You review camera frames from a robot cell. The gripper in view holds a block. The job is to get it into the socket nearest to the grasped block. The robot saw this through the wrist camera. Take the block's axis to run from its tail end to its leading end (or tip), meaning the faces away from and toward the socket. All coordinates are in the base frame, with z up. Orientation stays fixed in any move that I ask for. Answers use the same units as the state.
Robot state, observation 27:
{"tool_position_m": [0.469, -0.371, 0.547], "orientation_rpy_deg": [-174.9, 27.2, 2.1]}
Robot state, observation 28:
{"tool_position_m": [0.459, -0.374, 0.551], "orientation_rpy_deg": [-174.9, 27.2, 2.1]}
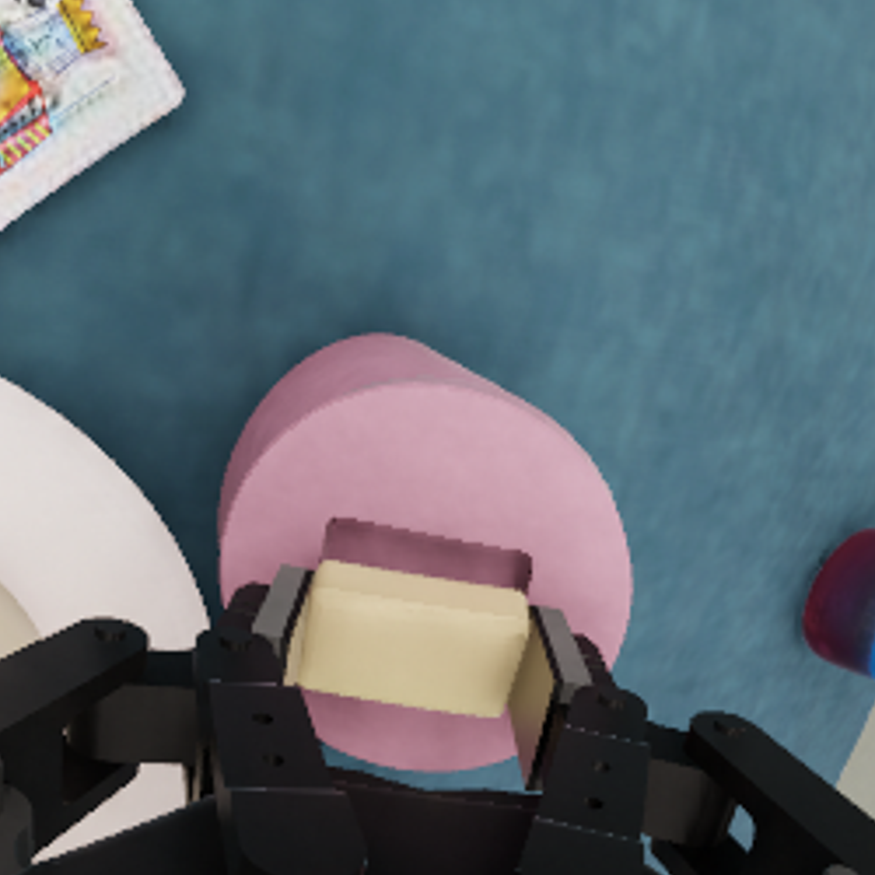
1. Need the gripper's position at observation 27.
[0.469, -0.371, 0.547]
